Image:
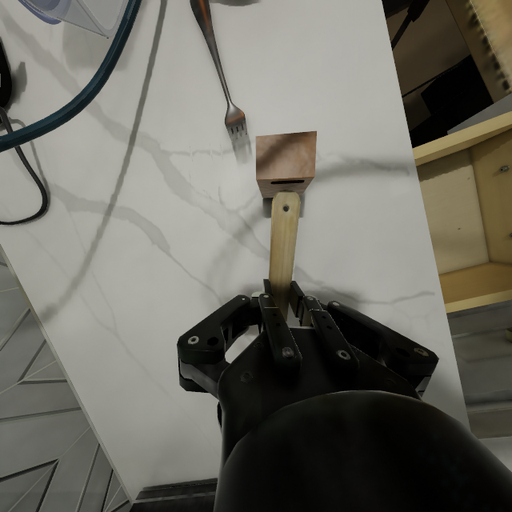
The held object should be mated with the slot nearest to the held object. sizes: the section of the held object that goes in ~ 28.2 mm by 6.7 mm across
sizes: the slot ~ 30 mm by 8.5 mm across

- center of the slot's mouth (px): (287, 182)
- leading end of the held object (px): (287, 190)
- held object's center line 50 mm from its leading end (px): (282, 240)
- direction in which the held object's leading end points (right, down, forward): [0.06, -0.99, -0.16]
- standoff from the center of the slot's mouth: 0.0039 m
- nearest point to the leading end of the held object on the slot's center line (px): (287, 186)
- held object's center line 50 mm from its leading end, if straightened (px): (286, 240)
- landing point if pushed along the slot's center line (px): (287, 186)
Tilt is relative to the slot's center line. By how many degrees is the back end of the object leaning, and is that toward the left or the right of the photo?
4°, toward the left.
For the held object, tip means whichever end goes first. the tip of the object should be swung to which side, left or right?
left
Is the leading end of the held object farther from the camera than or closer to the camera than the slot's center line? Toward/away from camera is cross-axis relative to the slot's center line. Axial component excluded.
farther
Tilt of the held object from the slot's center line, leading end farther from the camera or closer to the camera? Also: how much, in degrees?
0 deg
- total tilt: 4 deg
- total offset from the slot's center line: 0.0120 m
